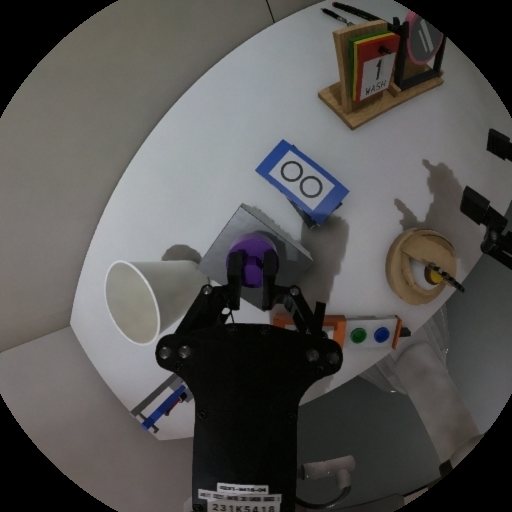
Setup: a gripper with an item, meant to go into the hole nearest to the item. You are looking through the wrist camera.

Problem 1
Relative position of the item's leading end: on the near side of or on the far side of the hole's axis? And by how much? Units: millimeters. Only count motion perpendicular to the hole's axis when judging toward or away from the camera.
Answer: 26 mm to the near side
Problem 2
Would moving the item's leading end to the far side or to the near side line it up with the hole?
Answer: Far side
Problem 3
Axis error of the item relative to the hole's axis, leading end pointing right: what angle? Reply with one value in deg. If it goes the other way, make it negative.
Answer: 0
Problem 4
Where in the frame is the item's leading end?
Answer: [253, 255]
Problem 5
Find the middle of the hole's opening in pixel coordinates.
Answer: [252, 270]
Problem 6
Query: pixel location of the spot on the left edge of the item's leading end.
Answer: [229, 253]
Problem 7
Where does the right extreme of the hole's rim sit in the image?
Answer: [273, 271]
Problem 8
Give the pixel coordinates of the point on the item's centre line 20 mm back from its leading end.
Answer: [252, 266]
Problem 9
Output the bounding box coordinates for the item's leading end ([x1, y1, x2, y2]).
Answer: [229, 232, 276, 276]
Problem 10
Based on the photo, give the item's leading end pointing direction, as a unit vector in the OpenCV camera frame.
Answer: [0.01, -0.38, 0.93]
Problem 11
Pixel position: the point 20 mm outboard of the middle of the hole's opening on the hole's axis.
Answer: [251, 280]
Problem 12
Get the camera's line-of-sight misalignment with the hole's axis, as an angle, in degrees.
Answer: 27
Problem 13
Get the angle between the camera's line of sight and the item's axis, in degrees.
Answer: 22
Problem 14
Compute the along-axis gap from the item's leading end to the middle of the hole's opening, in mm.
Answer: 26
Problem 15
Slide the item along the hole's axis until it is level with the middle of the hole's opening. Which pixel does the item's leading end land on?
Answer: [253, 244]
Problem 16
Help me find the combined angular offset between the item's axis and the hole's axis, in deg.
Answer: 1
